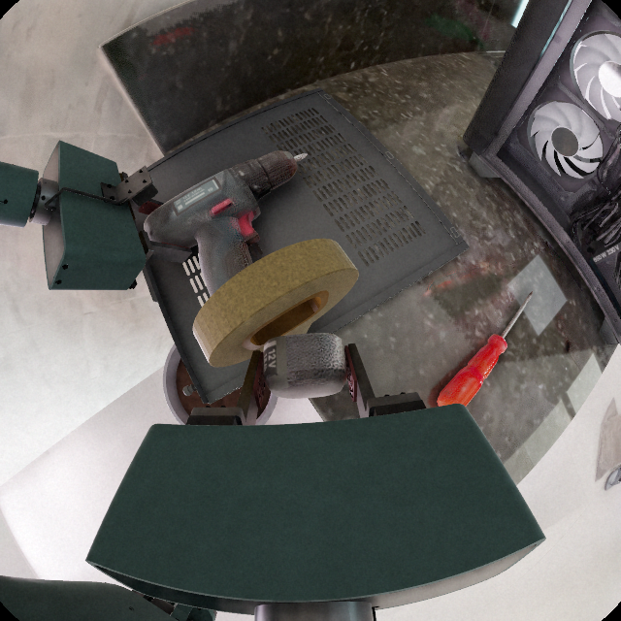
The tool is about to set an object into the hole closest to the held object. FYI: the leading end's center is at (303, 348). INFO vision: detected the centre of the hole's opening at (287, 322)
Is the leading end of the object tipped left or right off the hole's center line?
Right

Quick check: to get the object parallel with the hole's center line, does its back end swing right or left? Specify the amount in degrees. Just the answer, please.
26° right

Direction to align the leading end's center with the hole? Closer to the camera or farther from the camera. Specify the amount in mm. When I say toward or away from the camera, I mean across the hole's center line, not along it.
Hard to tell from this view: probably between 3.0 mm closer and 11.0 mm farther. A closer look or another angle would help.

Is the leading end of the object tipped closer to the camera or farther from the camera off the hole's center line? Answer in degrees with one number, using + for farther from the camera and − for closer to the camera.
19

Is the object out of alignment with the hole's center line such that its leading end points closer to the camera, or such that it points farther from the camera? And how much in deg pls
19° farther

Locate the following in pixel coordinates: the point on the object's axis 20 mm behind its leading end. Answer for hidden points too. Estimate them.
(305, 376)

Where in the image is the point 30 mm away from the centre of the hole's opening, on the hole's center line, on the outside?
(310, 359)

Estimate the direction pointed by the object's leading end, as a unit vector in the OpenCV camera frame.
[-0.07, -0.86, 0.50]

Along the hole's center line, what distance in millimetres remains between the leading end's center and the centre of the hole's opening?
21.4 mm

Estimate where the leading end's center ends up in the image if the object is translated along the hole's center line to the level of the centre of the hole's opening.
(287, 322)

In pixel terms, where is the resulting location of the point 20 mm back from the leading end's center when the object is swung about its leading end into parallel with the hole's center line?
(319, 373)
